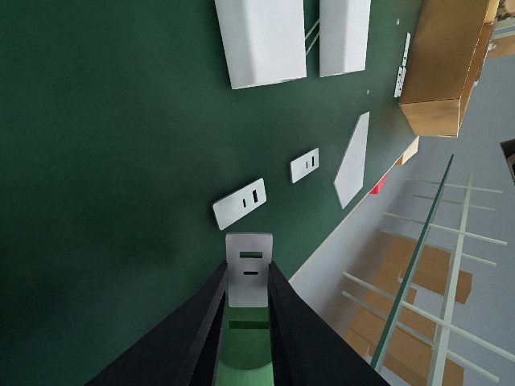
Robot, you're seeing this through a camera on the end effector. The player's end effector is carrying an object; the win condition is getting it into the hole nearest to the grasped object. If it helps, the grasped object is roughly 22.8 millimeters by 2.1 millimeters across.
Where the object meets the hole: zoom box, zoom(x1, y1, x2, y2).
zoom(210, 200, 390, 380)
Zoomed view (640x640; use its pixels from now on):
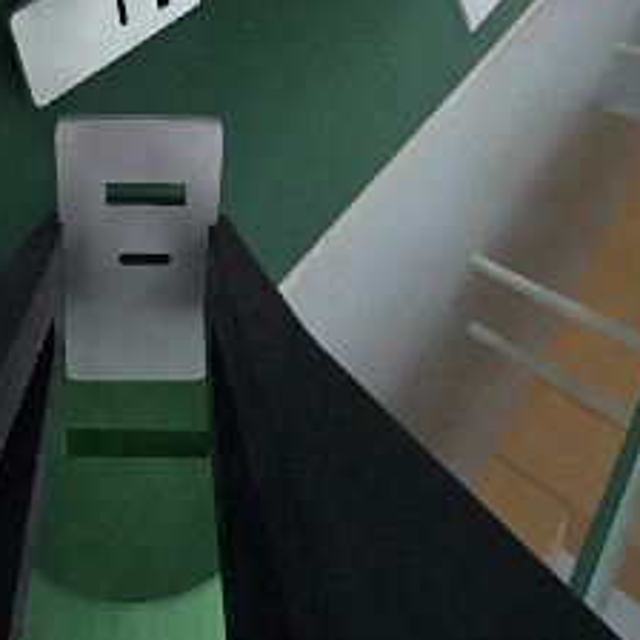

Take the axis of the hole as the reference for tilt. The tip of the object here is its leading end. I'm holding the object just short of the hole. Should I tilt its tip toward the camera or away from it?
Toward the camera.

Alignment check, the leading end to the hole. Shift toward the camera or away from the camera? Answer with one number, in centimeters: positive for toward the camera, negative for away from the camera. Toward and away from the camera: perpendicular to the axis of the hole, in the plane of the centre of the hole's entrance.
-0.26

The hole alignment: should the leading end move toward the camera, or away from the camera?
away
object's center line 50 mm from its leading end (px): (139, 123)
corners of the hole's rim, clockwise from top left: (65, 428), (209, 430), (210, 458), (60, 456)
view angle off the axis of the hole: 39°
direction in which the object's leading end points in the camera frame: [-0.03, 0.92, 0.40]
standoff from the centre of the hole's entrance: 1.82 cm
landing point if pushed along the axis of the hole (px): (137, 457)
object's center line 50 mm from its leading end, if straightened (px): (133, 101)
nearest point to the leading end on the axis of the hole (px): (135, 361)
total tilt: 7°
